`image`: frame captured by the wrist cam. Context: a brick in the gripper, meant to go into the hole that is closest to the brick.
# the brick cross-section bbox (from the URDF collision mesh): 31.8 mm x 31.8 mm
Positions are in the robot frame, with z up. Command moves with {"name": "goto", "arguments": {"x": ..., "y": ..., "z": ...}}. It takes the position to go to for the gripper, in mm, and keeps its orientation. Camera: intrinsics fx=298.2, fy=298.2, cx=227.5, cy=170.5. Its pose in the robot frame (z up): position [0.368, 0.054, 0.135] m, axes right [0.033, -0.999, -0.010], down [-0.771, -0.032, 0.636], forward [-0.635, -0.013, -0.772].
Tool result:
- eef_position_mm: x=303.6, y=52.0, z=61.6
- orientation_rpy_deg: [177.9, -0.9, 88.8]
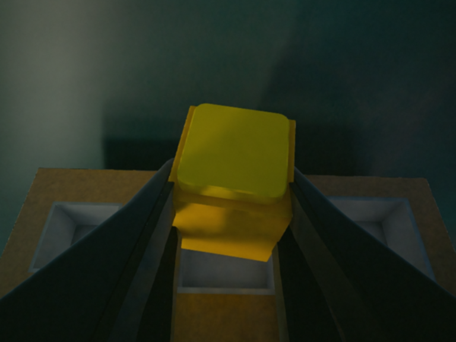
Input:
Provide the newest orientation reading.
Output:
[177.9, -0.9, 88.8]
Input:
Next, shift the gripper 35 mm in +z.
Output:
{"name": "goto", "arguments": {"x": 303.6, "y": 52.0, "z": 96.6}}
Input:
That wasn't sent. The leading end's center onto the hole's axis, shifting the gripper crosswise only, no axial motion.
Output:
{"name": "goto", "arguments": {"x": 301.7, "y": 52.4, "z": 67.4}}
